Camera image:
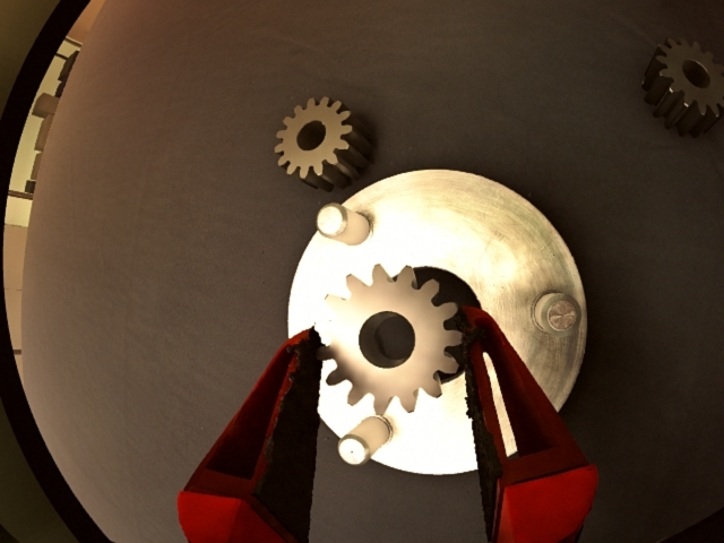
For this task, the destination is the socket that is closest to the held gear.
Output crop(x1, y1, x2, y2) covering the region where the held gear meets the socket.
crop(290, 240, 500, 450)
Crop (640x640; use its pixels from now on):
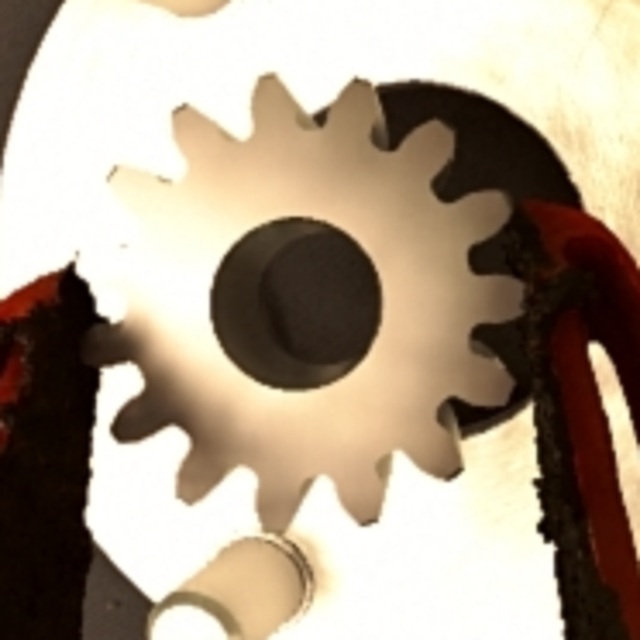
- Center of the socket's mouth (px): [409, 265]
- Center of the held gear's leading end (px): [324, 298]
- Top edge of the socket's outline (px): [408, 81]
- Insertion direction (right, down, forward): [0.39, 0.06, 0.92]
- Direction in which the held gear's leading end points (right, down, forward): [0.20, 0.16, 0.97]
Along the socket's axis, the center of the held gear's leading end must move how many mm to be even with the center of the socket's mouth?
Hard to tell from nearly end-on: about 21 to 37 mm. A side view would help.
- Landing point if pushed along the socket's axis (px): [391, 273]
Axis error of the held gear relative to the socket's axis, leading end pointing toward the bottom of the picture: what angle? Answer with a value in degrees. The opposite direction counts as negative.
6
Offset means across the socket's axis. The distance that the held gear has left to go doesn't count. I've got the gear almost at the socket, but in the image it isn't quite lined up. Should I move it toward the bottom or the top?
top
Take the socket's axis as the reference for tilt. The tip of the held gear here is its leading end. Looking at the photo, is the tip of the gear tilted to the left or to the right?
To the left.
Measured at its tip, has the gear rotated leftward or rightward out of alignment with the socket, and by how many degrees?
Leftward, 11°
